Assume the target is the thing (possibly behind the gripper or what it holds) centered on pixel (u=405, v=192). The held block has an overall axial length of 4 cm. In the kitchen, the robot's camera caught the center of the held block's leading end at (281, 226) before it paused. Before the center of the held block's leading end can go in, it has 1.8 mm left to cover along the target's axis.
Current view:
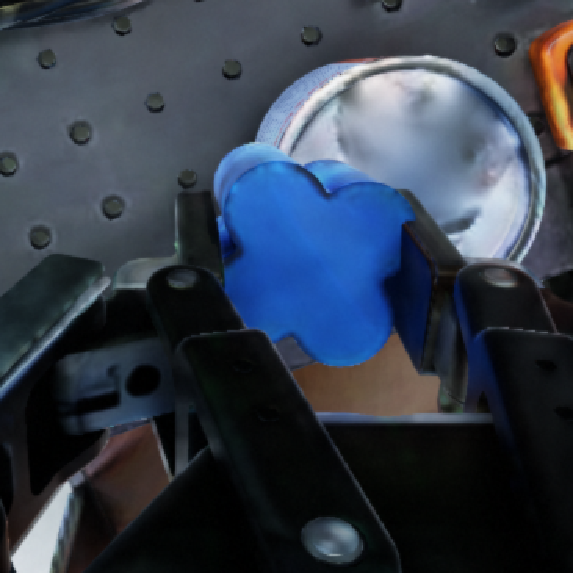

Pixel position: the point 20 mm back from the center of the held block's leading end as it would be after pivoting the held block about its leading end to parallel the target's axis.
(293, 244)

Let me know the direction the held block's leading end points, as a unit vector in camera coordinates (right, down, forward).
[0.05, -0.14, 0.99]

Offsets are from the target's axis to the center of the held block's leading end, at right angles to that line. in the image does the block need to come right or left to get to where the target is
right

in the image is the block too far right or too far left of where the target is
too far left

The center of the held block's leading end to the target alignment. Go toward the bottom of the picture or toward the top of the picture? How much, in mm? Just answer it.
Up, 8.3 mm

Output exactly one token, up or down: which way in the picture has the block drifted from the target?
down

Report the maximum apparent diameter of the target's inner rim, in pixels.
248 px

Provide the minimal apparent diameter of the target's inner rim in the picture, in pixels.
234 px

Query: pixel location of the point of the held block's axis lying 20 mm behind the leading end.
(294, 244)

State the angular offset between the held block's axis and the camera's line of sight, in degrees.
13°

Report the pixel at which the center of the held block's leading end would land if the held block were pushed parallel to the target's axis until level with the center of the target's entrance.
(280, 224)

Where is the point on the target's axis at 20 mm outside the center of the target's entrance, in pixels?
(432, 206)

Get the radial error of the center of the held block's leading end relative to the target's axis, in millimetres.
30.4 mm
